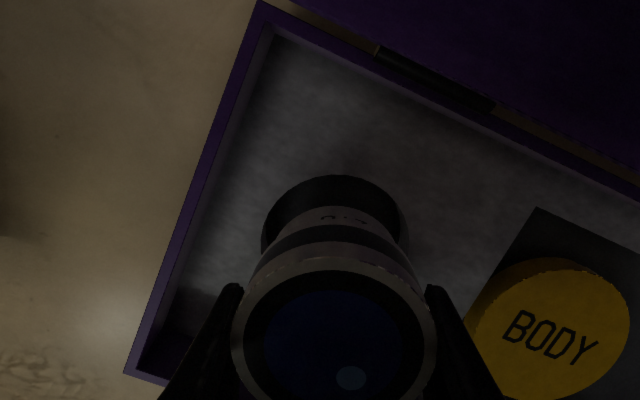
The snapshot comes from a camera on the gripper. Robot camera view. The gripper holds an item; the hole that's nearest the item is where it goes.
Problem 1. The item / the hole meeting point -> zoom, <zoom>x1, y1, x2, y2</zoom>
<zoom>220, 150, 470, 400</zoom>
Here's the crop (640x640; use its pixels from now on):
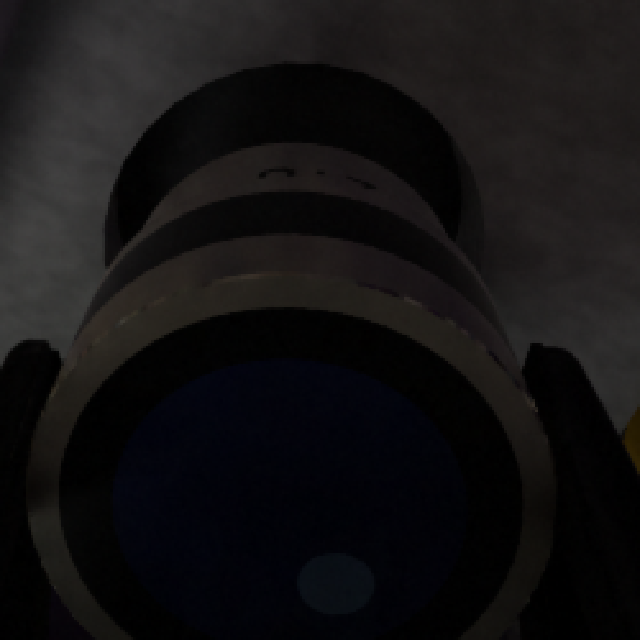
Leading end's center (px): (292, 298)
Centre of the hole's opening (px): (294, 248)
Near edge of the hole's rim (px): (271, 63)
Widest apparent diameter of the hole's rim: 379 px
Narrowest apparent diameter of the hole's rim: 347 px
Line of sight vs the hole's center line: 25 degrees
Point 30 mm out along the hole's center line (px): (308, 351)
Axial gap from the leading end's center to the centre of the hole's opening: 5.1 mm
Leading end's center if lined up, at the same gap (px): (296, 263)
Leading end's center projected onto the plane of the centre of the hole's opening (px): (291, 282)

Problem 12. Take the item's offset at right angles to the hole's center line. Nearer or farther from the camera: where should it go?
nearer

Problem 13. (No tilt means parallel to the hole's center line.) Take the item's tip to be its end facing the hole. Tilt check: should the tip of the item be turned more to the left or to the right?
left
